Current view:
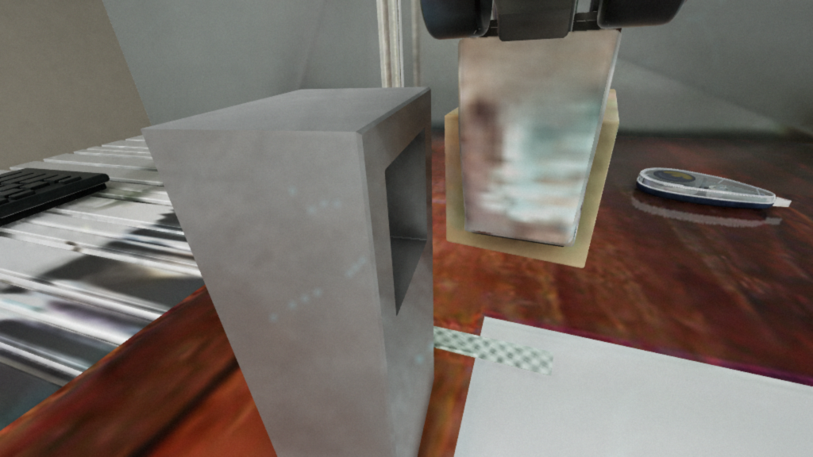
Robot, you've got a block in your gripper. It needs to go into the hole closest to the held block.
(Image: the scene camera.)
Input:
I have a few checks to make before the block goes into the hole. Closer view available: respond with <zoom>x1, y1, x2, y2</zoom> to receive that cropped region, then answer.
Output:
<zoom>280, 0, 710, 430</zoom>
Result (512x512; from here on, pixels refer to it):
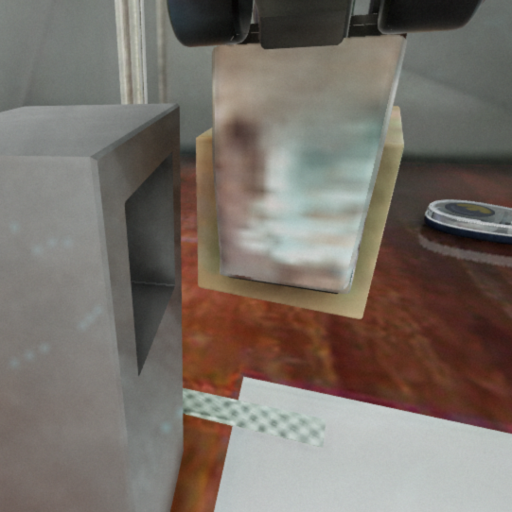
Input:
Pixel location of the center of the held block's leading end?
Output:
[221, 193]
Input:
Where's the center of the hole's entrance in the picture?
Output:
[156, 255]
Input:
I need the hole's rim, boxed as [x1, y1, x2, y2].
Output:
[124, 151, 175, 377]
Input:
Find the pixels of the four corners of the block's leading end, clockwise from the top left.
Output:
[194, 136], [243, 105], [238, 229], [197, 288]
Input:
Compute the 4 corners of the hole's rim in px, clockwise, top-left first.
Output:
[172, 151], [175, 285], [138, 377], [124, 202]
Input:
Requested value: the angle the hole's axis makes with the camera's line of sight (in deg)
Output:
77°
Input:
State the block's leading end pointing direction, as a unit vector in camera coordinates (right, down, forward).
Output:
[-0.89, -0.17, 0.42]
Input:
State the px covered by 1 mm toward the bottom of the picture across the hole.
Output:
5.3
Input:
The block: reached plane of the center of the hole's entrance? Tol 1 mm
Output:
No
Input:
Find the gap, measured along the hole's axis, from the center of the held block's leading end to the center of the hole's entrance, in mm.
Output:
10 mm
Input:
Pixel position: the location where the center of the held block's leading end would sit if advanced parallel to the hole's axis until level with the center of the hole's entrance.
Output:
[174, 191]
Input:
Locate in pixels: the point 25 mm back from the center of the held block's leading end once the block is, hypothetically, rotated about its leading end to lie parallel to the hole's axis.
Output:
[350, 197]
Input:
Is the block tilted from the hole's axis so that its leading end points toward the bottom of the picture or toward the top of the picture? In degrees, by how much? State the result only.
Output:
Up, 4°
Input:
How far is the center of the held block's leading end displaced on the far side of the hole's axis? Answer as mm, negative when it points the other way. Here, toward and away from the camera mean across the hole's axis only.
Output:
13
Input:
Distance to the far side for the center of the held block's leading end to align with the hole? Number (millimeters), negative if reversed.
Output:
-13
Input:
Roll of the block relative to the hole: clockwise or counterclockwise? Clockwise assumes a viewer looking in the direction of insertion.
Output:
Counterclockwise
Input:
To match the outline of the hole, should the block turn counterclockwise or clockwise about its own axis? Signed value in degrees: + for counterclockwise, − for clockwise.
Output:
-2
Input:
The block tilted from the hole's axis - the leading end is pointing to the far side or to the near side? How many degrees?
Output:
Far side, 11°
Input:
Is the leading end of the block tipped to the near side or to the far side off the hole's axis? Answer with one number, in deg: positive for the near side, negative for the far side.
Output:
-11
